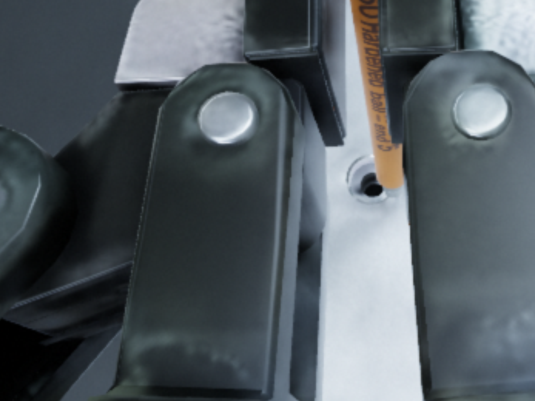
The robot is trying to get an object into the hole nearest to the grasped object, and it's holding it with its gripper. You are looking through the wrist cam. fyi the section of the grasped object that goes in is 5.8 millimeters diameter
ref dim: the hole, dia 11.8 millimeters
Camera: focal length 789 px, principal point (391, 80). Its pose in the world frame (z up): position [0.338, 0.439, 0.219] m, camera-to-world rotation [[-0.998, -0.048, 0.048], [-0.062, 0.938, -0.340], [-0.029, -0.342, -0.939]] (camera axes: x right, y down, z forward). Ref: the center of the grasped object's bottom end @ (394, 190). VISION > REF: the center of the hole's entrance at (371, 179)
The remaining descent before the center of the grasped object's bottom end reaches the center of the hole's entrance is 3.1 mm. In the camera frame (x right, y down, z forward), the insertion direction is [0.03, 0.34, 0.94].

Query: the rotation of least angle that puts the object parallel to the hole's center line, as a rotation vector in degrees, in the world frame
[-8, -1, 0]
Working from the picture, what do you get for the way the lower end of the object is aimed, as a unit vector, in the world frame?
[-0.02, 0.14, -0.99]
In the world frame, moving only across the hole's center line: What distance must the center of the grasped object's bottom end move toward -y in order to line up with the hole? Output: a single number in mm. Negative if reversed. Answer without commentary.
3
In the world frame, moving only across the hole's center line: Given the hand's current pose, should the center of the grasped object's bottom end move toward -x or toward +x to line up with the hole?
+x
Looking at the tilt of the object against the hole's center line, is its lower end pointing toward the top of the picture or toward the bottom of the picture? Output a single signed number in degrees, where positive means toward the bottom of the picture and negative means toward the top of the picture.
8
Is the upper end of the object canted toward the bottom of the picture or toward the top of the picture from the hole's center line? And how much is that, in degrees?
8° up
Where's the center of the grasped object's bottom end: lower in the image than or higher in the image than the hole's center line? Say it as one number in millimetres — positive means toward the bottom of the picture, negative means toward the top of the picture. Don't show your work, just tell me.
4
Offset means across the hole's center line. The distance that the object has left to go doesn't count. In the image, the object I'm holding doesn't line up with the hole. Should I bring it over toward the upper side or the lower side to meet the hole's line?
upper
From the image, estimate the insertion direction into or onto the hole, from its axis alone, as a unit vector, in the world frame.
[0.00, 0.00, -1.00]
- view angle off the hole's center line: 13°
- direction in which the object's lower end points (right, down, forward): [0.04, 0.47, 0.88]
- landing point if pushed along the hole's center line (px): (394, 193)
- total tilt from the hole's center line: 8°
